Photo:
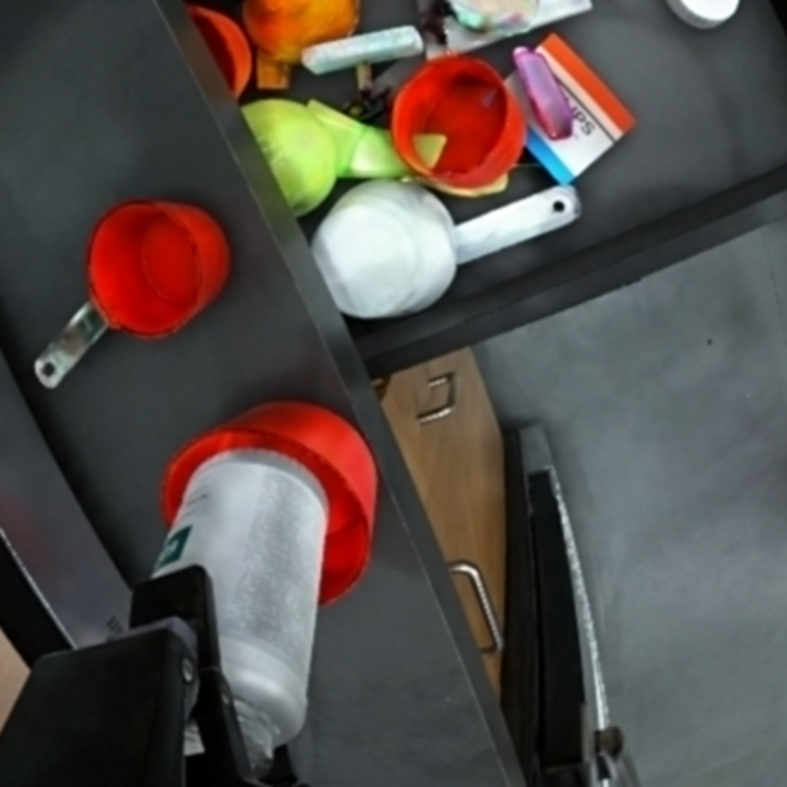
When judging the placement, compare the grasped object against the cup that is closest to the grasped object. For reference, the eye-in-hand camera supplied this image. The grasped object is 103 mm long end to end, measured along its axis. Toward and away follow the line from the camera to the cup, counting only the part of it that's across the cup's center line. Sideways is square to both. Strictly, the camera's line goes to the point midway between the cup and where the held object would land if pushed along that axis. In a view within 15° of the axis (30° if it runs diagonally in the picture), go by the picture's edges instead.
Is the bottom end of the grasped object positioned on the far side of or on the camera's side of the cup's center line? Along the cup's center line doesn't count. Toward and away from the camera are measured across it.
Camera's side
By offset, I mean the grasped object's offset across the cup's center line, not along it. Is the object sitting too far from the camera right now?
No
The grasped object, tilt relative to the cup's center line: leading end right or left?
Left
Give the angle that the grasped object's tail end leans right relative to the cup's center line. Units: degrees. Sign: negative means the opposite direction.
+14.5
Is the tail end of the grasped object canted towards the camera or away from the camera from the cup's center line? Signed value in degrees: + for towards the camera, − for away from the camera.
-1.0
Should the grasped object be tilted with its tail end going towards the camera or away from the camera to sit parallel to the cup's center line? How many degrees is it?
Towards, 1.0°
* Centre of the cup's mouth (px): (258,528)
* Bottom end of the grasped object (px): (258,500)
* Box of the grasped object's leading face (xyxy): [192, 446, 325, 547]
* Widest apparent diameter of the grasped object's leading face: 135 px
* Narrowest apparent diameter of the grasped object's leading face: 99 px
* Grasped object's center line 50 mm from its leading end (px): (231,603)
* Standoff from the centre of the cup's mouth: 12.5 mm
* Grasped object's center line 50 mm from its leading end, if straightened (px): (197,581)
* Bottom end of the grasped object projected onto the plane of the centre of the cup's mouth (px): (270,484)
